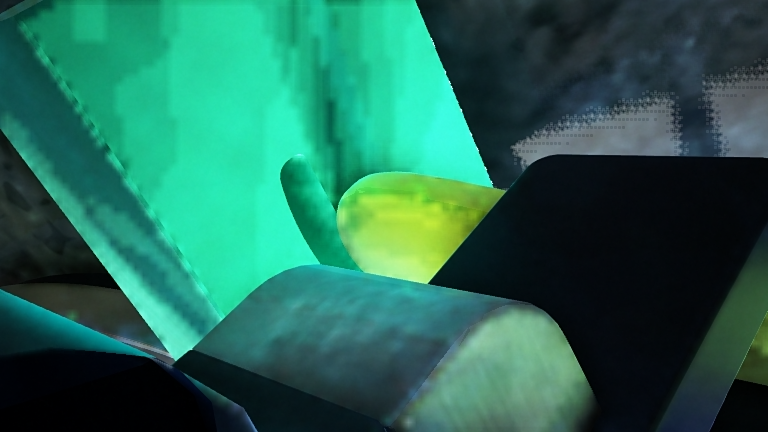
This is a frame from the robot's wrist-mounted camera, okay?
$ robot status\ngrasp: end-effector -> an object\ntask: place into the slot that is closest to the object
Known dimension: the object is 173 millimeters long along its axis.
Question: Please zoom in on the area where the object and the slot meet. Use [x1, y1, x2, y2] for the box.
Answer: [190, 80, 500, 390]
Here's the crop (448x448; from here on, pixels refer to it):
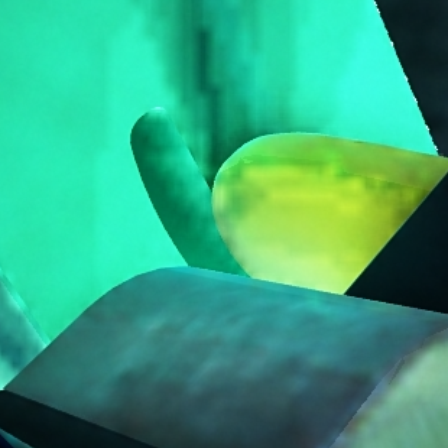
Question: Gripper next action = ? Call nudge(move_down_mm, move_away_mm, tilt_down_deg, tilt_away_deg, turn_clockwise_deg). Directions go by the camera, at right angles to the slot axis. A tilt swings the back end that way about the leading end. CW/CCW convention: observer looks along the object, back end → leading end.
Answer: nudge(-0.2, -4.8, 1, 2, 0)
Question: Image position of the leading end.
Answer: [238, 230]
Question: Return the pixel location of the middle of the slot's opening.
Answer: [194, 220]
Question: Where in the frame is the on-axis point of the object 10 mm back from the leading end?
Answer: [304, 240]
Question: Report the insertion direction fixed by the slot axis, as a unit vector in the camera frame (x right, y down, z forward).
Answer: [-0.65, -0.09, 0.75]
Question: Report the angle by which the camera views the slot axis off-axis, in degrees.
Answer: 37
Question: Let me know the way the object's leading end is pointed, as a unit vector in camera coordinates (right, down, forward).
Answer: [-0.62, -0.07, 0.78]
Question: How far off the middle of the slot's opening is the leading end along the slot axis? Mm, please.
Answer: 1 mm
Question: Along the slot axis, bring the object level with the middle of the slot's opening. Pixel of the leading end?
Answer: [232, 228]
